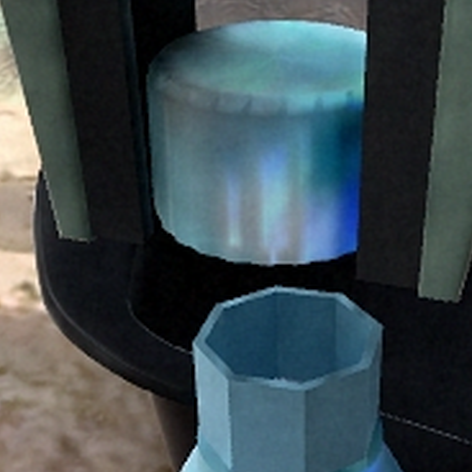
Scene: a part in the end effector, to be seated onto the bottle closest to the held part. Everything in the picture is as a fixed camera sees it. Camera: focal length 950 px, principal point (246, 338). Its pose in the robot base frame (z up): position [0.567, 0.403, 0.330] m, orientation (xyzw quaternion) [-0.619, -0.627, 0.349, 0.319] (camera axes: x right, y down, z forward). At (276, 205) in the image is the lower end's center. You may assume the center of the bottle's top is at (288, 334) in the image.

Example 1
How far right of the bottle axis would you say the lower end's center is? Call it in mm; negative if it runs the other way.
-1.4
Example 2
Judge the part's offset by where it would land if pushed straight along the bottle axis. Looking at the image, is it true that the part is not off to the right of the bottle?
Yes
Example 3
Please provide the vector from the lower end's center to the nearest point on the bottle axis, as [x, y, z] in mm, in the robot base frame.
[2.4, 1.4, 0.0]
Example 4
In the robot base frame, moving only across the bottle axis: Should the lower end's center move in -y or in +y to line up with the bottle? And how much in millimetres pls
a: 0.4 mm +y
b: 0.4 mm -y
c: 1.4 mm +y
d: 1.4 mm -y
c
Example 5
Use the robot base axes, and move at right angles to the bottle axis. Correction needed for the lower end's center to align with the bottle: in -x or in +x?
+x
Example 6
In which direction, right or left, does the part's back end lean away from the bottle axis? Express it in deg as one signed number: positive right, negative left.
1
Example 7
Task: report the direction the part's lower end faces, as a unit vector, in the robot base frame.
[-0.02, -0.02, -1.00]
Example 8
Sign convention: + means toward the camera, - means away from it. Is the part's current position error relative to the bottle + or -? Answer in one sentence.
The error is -.
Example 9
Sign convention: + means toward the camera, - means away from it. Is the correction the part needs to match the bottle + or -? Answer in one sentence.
The correction is +.
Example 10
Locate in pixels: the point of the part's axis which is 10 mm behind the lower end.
(276, 133)
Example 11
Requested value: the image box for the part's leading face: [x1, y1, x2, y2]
[155, 155, 399, 266]
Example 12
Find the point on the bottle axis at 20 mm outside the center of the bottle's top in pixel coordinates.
(287, 203)
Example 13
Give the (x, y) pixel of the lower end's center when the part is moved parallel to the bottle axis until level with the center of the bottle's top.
(278, 324)
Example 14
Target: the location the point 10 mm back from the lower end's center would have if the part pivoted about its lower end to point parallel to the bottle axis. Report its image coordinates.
(275, 132)
